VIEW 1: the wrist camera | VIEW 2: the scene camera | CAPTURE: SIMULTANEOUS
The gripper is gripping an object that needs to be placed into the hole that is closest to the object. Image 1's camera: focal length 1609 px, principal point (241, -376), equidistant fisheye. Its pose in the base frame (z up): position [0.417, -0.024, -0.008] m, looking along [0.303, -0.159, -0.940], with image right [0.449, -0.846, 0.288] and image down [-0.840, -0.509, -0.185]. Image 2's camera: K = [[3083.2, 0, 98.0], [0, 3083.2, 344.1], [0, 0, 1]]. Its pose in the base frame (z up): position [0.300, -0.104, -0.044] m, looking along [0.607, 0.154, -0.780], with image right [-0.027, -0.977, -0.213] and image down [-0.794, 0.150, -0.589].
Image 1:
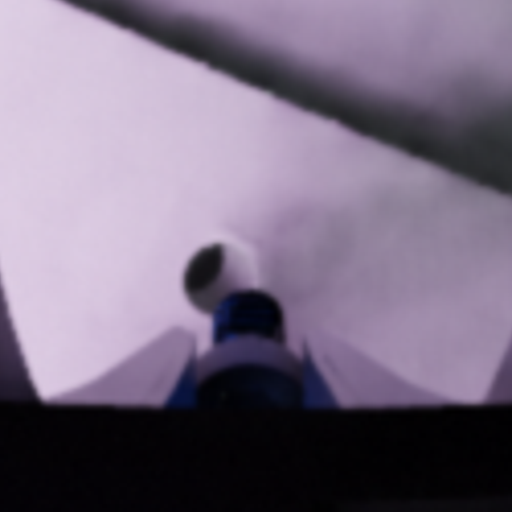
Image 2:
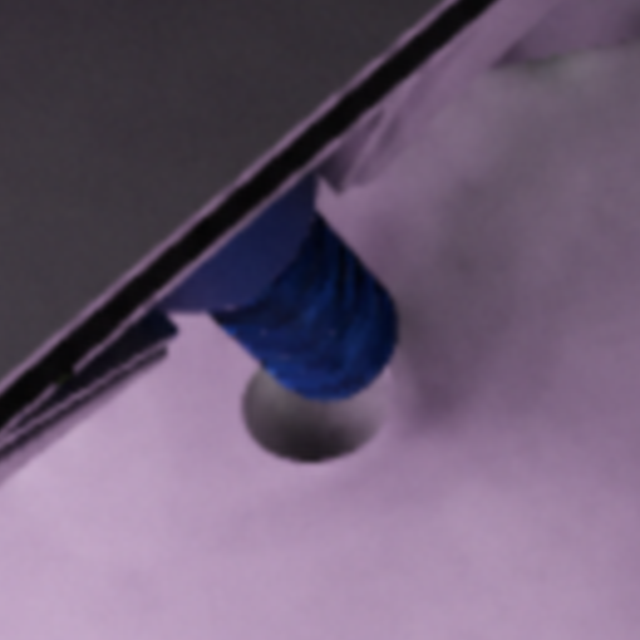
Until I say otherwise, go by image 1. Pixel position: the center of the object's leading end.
(248, 320)
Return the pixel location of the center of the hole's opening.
(220, 279)
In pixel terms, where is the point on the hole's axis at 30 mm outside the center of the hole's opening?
(304, 338)
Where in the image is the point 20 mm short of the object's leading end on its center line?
(249, 390)
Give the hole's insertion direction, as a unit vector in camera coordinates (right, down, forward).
[-0.29, 0.18, 0.94]
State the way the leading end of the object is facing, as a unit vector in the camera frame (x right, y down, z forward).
[0.00, 0.06, 1.00]
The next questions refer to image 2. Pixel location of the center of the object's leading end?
(331, 334)
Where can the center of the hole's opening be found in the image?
(317, 397)
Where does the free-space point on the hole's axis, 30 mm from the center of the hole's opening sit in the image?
(223, 57)
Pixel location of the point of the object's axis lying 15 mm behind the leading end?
(238, 237)
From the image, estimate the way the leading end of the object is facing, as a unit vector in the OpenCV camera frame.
[0.38, 0.33, 0.86]
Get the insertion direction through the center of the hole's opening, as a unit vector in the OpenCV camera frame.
[0.21, 0.59, 0.78]
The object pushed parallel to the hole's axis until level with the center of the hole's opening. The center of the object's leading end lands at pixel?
(354, 424)
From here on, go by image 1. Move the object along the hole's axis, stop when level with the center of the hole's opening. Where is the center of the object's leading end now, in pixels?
(226, 303)
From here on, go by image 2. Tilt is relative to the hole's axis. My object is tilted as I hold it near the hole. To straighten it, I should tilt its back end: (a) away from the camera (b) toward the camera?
a
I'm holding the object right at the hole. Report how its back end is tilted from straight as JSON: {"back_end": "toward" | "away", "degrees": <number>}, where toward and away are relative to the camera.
{"back_end": "toward", "degrees": 13}
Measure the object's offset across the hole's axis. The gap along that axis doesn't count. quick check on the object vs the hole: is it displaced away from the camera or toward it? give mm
toward the camera, 2.5 mm
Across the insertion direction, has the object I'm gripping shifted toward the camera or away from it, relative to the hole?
It has shifted toward the camera.
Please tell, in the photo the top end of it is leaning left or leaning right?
left
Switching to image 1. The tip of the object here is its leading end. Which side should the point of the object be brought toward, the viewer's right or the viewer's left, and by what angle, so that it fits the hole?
The viewer's left, 17°
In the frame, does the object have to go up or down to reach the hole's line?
It has to go up in the frame.
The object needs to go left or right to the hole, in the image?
Left
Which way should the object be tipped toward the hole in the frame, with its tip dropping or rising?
dropping
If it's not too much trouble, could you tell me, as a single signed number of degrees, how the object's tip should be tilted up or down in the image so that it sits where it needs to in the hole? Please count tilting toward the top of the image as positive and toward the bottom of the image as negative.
-8°
